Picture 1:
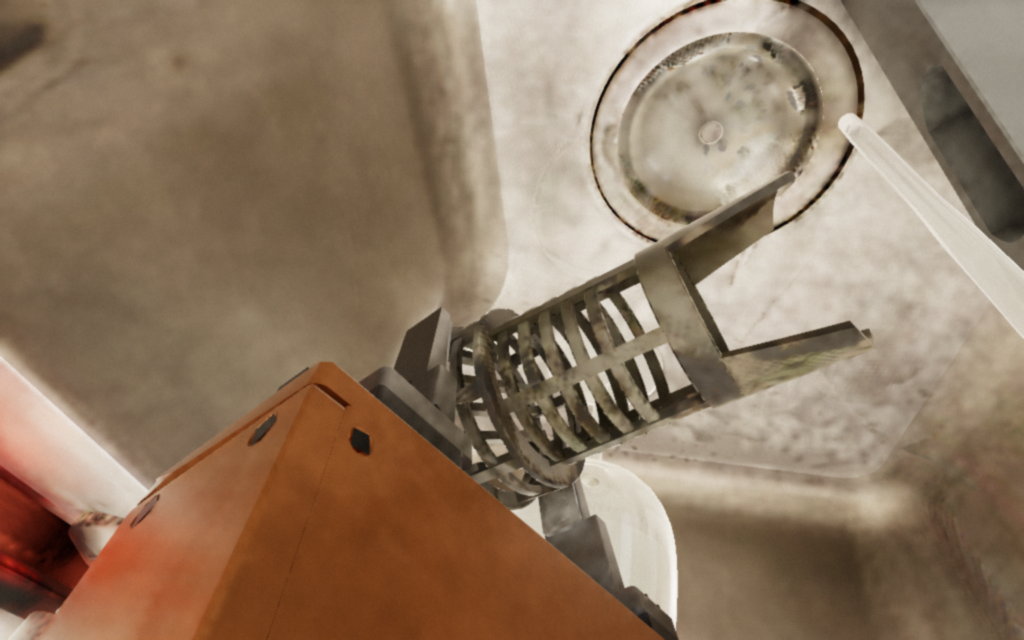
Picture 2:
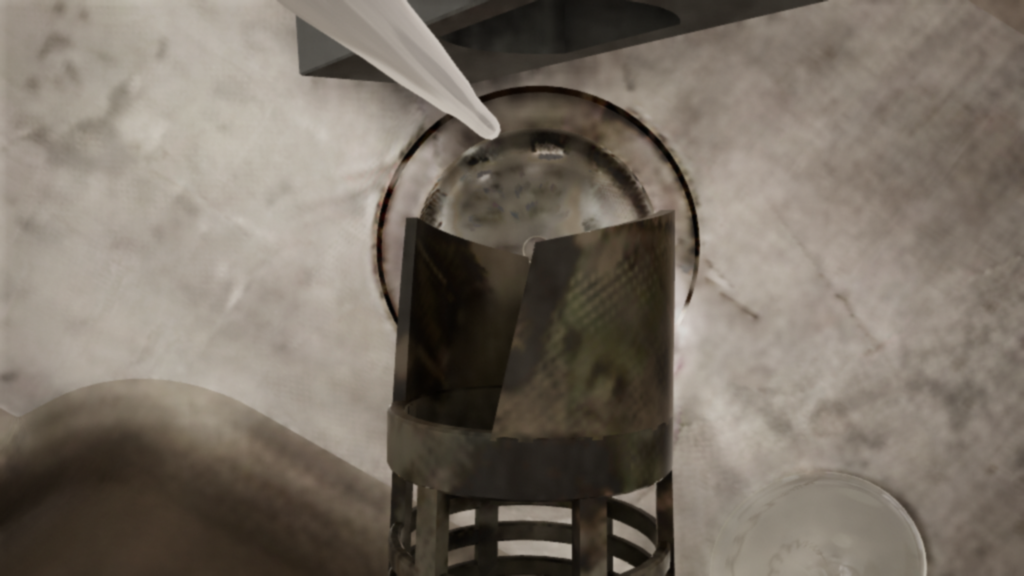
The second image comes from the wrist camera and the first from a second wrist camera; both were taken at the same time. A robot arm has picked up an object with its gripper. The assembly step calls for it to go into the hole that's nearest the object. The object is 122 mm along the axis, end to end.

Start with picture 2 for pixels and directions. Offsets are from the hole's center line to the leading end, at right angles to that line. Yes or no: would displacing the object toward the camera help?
No

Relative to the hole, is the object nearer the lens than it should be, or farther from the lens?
Nearer

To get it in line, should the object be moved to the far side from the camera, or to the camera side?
To the far side from the camera, 28.6 mm.

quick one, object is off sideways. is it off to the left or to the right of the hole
to the left

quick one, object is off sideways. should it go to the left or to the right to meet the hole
to the right

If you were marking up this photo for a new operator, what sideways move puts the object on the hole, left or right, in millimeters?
Right, 5.3 mm

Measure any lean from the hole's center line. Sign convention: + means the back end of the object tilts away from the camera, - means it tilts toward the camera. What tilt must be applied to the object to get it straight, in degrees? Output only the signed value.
+9

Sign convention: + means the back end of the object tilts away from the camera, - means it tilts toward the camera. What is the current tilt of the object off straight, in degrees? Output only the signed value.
-9
